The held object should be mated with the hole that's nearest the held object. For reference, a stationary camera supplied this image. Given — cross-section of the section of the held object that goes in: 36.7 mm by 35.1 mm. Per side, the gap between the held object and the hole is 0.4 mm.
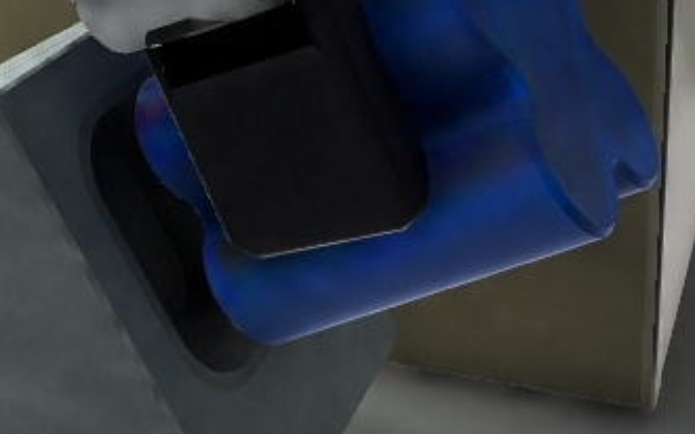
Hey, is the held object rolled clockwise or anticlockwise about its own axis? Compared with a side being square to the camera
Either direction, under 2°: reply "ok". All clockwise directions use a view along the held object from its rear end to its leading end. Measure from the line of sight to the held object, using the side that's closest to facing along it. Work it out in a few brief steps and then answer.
Across its leading end, its midline runs from (185, 64) to (311, 315)
Square to the camera, that would run from (189, 63) to (308, 318)
So it's rolled about 3° anticlockwise
Final answer: anticlockwise
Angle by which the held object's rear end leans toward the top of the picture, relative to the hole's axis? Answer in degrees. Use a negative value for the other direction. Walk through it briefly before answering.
Leading end at (248, 188)
30 mm back along its center line: (470, 93)
If it were straight, that would be at (477, 104)
The difference has a component of 13.3 px toward the top of the picture
At about 9.23 px/mm, that's 13.3 / 9.23 = 1.4 mm
Its rear end leans asin(1.4 / 30) = 3° that way, so its leading end points toward the bottom of the picture
Final answer: +3
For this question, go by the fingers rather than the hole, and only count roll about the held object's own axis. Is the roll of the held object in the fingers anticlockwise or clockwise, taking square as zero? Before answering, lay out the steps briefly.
Across its leading end, its midline runs from (185, 64) to (311, 315)
Square in the fingers, that would run from (177, 68) to (318, 308)
So it's rolled about 7° clockwise
Final answer: clockwise
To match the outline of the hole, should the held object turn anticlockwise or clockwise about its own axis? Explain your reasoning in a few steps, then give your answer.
Across its leading end, its midline runs from (185, 64) to (311, 315)
Matched to the hole, that would run from (175, 70) to (320, 306)
So it's rolled about 10° clockwise
Final answer: anticlockwise
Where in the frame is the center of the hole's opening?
(205, 206)
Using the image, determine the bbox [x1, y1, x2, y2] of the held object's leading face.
[109, 41, 367, 369]
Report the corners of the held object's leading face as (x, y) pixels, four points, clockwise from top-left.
(109, 93), (250, 41), (367, 271), (245, 369)
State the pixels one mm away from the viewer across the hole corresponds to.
4.2
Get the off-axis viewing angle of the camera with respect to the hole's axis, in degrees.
58
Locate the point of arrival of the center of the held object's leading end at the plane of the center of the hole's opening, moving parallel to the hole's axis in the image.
(204, 204)
